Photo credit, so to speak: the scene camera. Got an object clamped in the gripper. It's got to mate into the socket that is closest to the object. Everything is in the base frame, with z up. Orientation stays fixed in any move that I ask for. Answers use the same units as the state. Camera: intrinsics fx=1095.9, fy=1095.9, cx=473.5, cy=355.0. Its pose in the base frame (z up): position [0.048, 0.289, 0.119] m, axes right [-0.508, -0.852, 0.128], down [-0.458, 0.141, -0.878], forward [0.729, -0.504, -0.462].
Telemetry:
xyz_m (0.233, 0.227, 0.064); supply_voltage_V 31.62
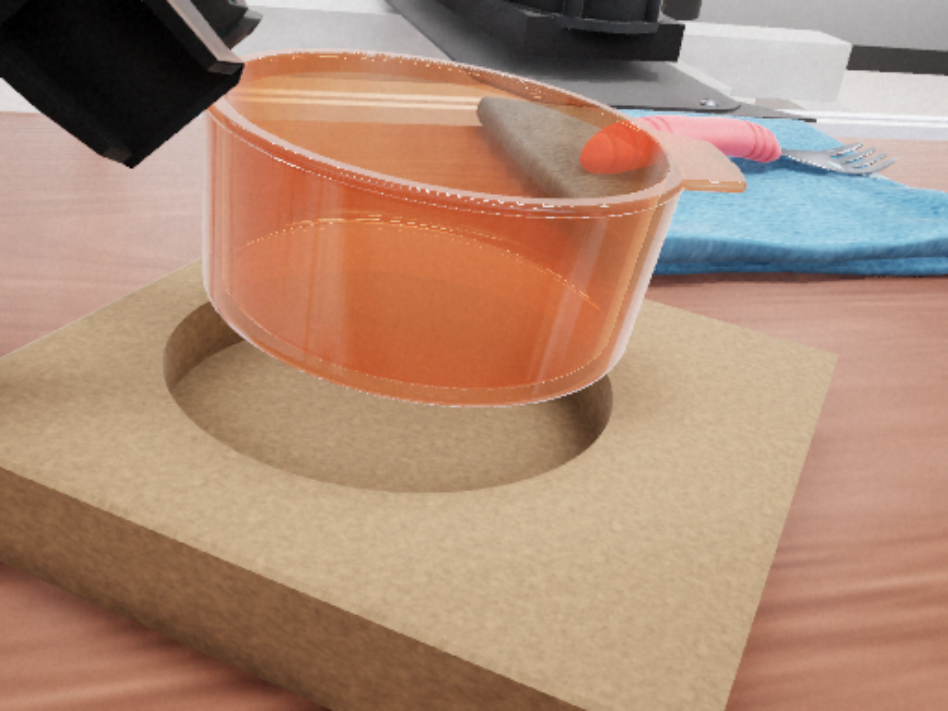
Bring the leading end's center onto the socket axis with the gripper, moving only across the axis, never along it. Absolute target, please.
(0.231, 0.232, 0.064)
